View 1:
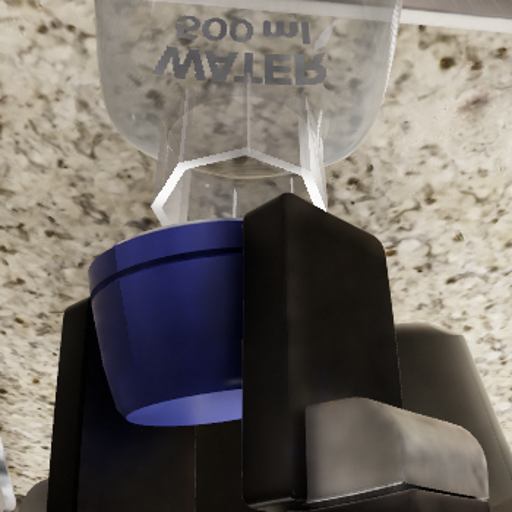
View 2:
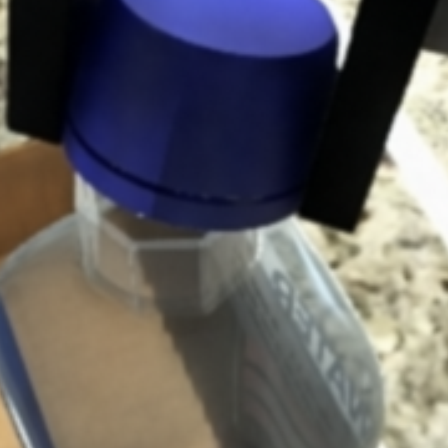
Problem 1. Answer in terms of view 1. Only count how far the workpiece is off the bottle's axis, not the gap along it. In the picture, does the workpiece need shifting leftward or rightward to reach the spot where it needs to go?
It needs shifting rightward.
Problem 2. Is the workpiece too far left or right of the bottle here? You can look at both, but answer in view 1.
left
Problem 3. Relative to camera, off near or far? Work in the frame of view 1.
Far
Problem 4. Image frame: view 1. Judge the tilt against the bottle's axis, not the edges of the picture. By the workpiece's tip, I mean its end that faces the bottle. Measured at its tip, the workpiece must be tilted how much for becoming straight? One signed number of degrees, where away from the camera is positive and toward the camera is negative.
+20°
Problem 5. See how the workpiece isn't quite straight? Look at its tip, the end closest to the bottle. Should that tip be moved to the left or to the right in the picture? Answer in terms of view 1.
Right
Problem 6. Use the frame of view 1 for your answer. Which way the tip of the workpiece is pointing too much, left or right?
It points too much to the left.
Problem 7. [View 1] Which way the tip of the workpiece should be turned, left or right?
It should be turned to the right.
